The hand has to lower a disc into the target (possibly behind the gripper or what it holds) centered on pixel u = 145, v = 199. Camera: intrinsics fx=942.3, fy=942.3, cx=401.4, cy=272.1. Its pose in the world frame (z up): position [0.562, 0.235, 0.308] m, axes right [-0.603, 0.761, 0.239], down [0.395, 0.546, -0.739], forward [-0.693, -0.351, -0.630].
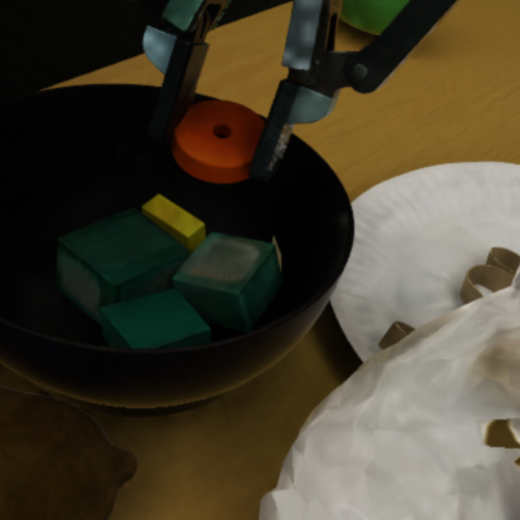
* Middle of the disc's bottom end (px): [219, 150]
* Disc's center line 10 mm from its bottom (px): [221, 131]
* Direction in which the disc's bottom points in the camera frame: [-0.22, 0.63, 0.75]
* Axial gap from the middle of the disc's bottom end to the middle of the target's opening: 30.9 mm
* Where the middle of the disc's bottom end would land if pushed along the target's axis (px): [210, 213]
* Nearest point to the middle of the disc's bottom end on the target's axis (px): [150, 135]

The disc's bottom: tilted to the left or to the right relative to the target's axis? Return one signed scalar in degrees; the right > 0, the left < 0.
2.0

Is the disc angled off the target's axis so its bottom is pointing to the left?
No

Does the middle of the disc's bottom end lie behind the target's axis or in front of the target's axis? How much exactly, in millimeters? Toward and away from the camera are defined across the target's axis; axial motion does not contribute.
In front, 3.9 mm

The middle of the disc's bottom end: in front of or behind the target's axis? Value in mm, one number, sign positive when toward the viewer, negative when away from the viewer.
3.9

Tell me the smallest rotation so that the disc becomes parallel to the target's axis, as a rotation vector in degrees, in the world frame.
[5, -8, 0]

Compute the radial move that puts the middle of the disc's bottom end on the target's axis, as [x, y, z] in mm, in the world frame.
[15.4, -21.1, 0.0]

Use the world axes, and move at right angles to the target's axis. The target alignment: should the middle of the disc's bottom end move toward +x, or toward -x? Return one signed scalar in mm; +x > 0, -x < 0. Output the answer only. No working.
15.4

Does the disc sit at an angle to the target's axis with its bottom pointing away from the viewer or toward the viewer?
Away

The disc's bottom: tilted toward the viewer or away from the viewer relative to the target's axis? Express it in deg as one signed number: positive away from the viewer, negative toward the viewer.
9.2

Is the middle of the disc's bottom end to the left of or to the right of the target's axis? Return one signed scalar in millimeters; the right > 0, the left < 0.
25.9
